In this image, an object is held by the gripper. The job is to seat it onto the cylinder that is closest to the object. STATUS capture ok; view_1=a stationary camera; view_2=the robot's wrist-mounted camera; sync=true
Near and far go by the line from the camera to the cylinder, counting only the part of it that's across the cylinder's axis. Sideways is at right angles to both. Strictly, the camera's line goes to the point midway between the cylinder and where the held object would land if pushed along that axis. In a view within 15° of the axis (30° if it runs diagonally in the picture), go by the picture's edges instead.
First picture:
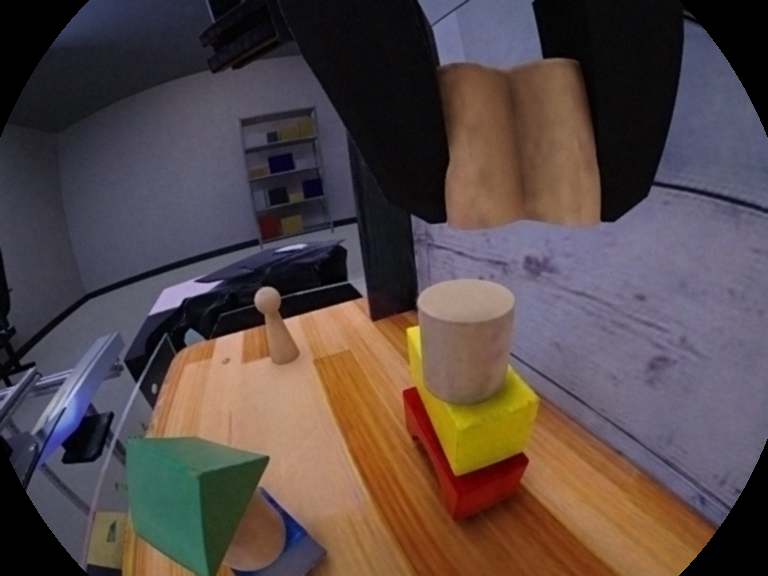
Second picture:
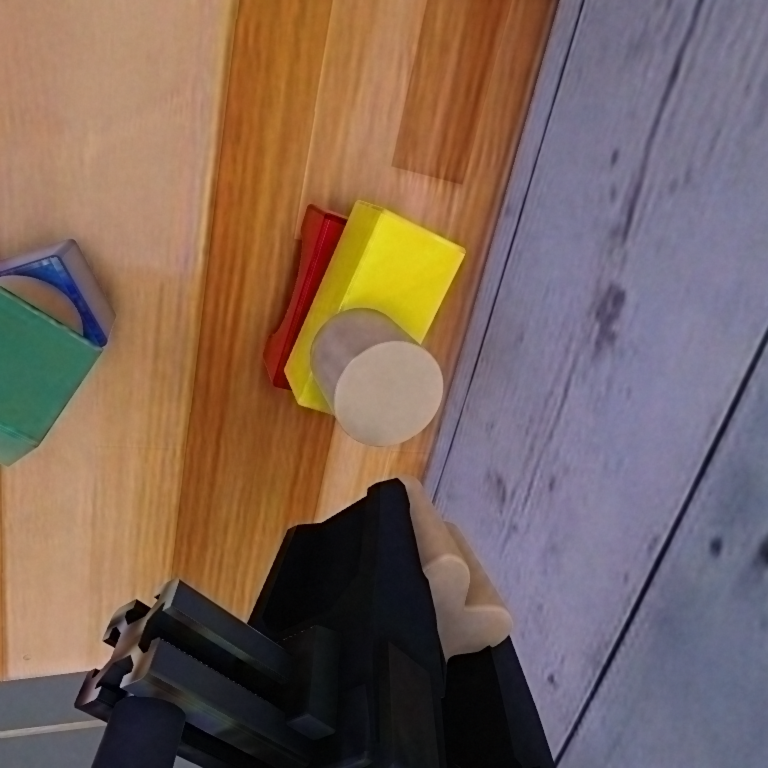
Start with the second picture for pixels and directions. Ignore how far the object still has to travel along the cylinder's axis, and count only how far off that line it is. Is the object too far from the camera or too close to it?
Too far from the camera, by 14 mm.
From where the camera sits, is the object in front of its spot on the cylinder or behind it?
behind
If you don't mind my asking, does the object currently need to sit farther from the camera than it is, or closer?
closer
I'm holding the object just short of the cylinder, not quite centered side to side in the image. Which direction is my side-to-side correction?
Rightward.
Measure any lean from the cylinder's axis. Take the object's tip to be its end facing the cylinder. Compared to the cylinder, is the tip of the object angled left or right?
Right.
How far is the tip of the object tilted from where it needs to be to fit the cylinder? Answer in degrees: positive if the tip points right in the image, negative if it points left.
+3°
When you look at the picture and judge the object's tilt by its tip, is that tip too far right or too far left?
The tip is too far right.
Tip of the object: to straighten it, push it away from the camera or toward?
Toward
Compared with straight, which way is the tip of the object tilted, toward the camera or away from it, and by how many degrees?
Away from the camera, 2°
